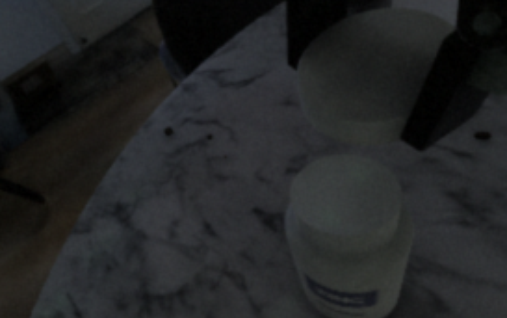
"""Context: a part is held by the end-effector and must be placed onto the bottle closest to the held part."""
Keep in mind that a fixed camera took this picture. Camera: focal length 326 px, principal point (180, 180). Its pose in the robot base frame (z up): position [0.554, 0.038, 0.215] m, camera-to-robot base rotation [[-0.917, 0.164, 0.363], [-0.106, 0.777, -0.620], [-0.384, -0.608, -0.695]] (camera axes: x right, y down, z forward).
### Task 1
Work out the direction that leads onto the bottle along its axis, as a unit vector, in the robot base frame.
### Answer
[0.00, 0.00, -1.00]

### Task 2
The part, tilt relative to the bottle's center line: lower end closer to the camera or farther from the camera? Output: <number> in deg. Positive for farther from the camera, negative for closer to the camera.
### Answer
12.8

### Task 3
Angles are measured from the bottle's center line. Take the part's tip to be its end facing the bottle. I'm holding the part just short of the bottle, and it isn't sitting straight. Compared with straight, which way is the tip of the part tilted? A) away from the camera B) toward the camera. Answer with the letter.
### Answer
A

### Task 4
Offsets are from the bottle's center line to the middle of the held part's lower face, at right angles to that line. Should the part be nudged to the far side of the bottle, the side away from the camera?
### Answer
No

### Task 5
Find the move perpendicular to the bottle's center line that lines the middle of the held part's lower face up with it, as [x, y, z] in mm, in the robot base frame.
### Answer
[13.7, 18.0, 0.0]

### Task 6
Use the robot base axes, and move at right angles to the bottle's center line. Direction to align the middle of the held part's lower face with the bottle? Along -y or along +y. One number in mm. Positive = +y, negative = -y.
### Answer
18.0
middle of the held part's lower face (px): (370, 88)
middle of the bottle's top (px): (342, 191)
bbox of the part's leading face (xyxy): [300, 36, 455, 145]
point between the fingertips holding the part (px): (366, 92)
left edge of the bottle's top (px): (289, 191)
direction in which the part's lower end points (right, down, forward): [0.42, 0.42, 0.81]
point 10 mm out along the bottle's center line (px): (341, 175)
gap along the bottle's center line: 34.1 mm
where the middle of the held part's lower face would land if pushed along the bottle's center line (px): (368, 152)
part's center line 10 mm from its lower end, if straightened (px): (371, 63)
